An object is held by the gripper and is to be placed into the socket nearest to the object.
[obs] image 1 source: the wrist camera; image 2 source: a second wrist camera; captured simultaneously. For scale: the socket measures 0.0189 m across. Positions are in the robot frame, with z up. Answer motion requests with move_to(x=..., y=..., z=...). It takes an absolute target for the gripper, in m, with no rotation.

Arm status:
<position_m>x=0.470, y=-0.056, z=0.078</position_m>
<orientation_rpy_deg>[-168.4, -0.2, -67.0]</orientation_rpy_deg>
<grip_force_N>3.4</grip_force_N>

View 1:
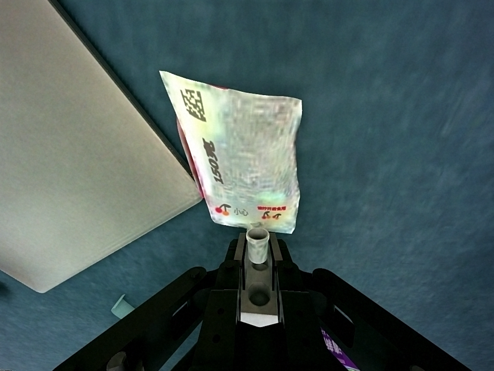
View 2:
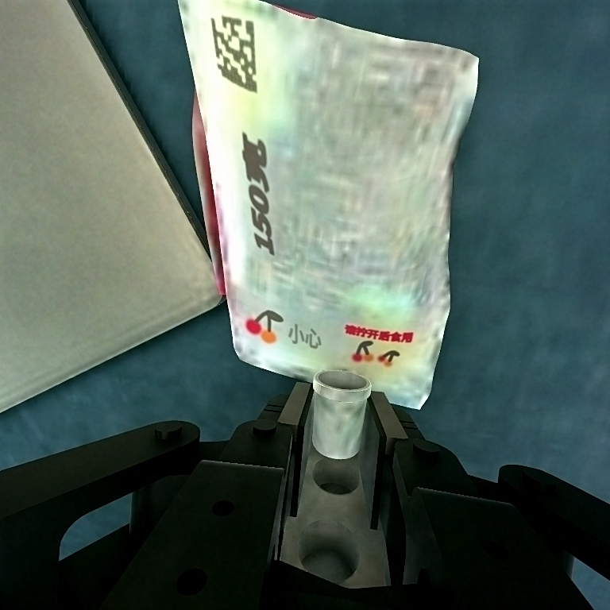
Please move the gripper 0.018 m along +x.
move_to(x=0.488, y=-0.056, z=0.078)
